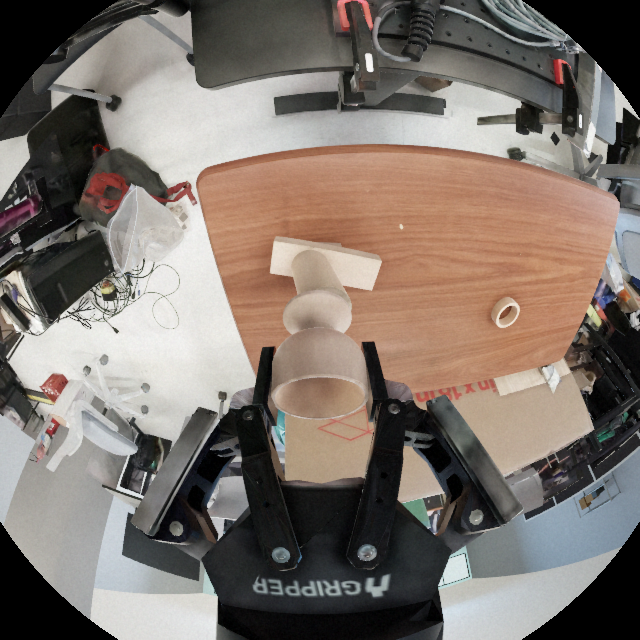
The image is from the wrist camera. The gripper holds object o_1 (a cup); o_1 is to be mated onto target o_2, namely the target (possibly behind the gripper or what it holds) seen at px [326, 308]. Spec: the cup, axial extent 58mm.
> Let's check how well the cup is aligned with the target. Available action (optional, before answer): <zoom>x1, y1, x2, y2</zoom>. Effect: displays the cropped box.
<zoom>250, 240, 420, 410</zoom>
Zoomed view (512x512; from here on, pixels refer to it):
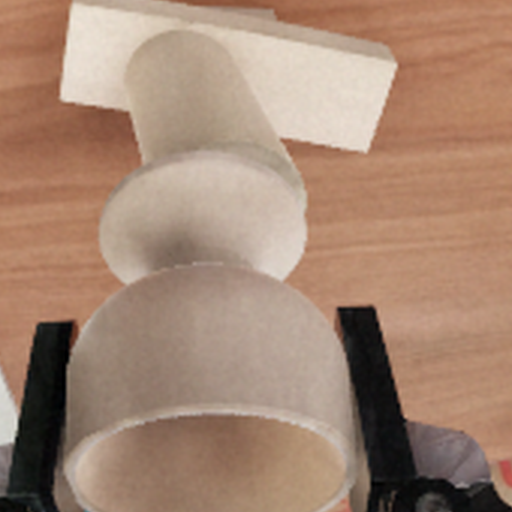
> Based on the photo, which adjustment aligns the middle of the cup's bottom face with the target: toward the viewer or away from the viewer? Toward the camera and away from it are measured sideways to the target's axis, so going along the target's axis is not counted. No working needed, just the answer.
toward
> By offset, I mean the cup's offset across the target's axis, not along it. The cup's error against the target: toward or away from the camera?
Away
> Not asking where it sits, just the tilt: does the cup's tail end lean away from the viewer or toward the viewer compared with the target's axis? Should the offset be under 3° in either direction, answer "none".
away
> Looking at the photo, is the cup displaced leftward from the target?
Yes
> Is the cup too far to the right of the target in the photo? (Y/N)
N
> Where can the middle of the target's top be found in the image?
(231, 205)
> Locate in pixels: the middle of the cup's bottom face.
(202, 226)
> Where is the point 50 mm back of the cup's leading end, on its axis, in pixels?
(209, 443)
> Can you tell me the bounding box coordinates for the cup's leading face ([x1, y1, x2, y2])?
[100, 147, 303, 293]
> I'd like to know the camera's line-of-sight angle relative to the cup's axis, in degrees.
44°
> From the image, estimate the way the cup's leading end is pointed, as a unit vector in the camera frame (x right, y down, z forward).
[-0.03, -0.71, 0.70]
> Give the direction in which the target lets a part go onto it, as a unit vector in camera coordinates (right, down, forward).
[-0.02, -0.59, 0.81]
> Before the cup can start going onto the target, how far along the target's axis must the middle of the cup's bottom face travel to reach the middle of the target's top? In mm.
5 mm
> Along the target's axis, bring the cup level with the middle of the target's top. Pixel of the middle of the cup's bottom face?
(201, 212)
